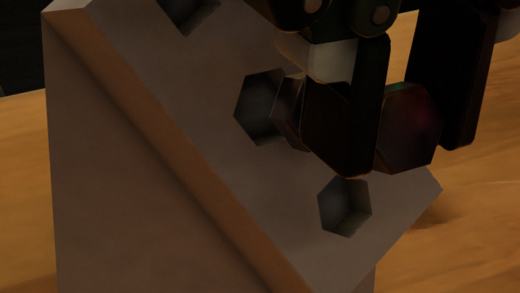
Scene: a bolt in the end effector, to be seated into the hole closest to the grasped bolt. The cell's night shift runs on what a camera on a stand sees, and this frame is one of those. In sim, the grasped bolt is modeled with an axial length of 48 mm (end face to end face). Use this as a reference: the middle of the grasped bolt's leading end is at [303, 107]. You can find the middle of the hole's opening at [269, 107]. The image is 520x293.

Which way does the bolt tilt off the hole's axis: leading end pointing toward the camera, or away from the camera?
Toward
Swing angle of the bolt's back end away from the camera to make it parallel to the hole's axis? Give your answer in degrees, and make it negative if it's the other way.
-2
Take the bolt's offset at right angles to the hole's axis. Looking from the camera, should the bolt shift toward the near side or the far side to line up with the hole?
Near side
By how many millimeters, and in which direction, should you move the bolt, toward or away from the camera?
0.6 mm toward the camera
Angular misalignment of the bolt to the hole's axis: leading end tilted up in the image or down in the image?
Up
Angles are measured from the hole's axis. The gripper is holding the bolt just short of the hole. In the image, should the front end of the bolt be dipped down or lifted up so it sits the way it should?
down
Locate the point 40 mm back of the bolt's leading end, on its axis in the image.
[389, 125]
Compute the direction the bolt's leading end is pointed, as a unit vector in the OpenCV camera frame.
[-0.49, -0.14, 0.86]
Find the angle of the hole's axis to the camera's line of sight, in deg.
28°
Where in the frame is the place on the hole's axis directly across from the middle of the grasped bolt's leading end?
[301, 109]
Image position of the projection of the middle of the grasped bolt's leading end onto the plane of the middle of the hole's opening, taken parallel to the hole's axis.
[271, 105]
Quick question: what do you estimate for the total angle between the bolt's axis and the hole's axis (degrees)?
5°
